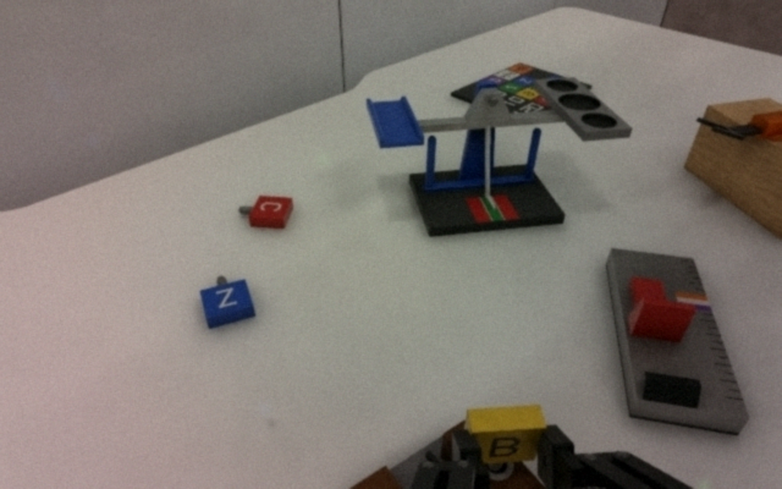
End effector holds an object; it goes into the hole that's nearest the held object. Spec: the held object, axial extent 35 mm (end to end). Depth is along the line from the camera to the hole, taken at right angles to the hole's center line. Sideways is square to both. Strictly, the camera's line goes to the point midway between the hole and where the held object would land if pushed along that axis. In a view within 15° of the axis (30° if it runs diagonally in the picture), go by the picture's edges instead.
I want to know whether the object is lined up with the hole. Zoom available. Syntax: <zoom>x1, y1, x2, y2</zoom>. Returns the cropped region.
<zoom>420, 359, 550, 489</zoom>
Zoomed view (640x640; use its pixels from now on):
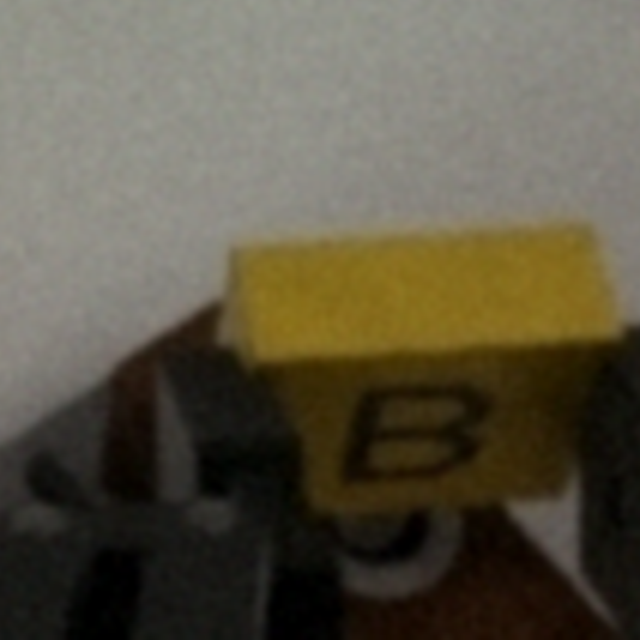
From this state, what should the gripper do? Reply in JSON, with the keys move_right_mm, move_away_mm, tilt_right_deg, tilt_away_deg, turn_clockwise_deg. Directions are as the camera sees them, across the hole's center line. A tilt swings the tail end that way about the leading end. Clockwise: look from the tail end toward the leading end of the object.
{"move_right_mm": 0.4, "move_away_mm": 1.8, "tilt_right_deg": -1, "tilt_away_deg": 4, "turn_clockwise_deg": 0}
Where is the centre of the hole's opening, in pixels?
[373, 512]
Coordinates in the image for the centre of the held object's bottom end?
[365, 521]
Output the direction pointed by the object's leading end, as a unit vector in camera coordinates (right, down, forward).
[0.01, 0.74, 0.68]
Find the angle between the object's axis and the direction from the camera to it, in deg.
27 degrees
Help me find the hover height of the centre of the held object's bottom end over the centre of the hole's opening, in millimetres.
1 mm
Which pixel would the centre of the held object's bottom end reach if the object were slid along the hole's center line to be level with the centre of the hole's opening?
[363, 530]
